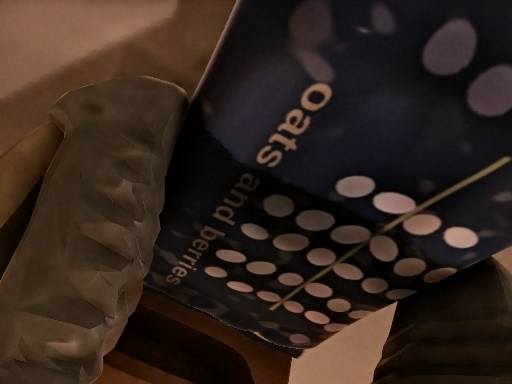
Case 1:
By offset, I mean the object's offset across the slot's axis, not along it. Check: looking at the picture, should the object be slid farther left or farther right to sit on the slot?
Farther left

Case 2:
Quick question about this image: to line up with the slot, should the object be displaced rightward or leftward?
It should be displaced leftward.

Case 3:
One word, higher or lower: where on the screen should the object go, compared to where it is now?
lower

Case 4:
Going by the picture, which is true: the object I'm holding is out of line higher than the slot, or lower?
higher

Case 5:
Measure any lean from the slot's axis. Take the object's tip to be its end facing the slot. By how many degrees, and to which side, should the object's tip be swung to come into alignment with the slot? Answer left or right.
4.4 degrees, left

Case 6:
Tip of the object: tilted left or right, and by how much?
Right by 4.4°
